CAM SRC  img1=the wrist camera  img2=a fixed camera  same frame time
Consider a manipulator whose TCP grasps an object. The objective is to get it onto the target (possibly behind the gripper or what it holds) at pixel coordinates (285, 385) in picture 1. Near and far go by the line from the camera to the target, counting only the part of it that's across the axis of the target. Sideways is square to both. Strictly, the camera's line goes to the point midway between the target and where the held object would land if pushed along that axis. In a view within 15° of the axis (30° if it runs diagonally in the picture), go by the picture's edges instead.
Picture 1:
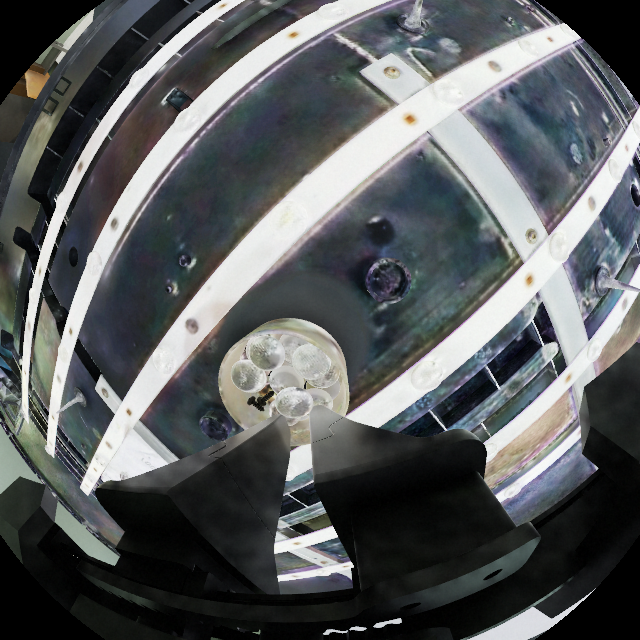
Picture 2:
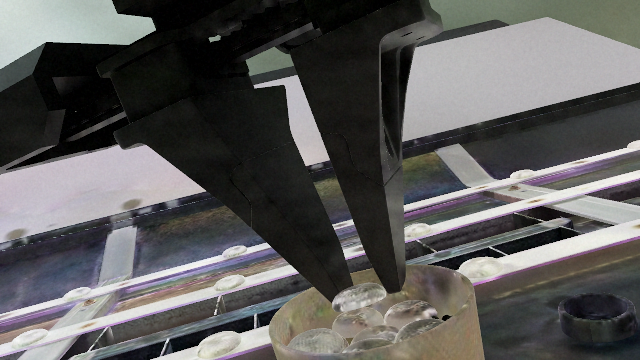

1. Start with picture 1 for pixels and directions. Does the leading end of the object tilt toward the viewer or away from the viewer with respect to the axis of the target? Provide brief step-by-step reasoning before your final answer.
Leading end at [294, 401]
10 mm back along its center line: [293, 418]
If it were straight, that would be at [289, 415]
The difference has a component of 1.1 px away from the viewer
At about 2.05 px/mm, that's 1.1 / 2.05 = 0.5 mm
Its tail end leans asin(0.5 / 10) = 3° that way, so its leading end points toward the viewer
Answer: Toward

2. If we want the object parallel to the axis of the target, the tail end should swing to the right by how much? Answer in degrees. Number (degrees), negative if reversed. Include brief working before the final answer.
Leading end at [294, 401]
10 mm back along its center line: [293, 418]
If it were straight, that would be at [289, 415]
The difference has a component of 5.1 px to the right
At about 2.65 px/mm, that's 5.1 / 2.65 = 1.9 mm
Its tail end leans asin(1.9 / 10) = 11° that way, so its leading end points to the left
Answer: -11

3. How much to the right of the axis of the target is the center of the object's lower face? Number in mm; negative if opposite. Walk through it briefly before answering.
Leading end at [294, 401], target at [285, 385]
Gap along the axis ≈ 6.9 mm
Pushed straight on, it lands at [296, 393]
Its miss has a component of 13.7 px to the right
Scale that way ≈ 2.32 px/mm
Offset = 13.7 / 2.32 = 5.9 mm
Answer: 5.9

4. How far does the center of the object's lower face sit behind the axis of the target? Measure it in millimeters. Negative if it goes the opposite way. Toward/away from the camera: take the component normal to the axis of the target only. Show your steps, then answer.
Picture 1: leading end at [294, 401], target at [285, 385]
Picture 2: leading end at [360, 302], target at [375, 332]
Let g be the gap along the axis, d the offset away from picture 1's camera, and s the offset to the right in picture 1
s ≈ 5.9 mm
In picture 1 it looks 4.6 mm out along the axis: 0.53 g + 0.85 d - 0.04 s = 4.6
In picture 2 it looks 8.6 mm out along the axis: 0.91 g + 0.24 d + 0.34 s = 8.6
Solving: g = 6.9 mm, d = 1.4 mm
Answer: 1.4
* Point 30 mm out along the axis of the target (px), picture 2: [350, 225]
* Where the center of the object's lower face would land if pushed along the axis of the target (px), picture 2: [365, 325]
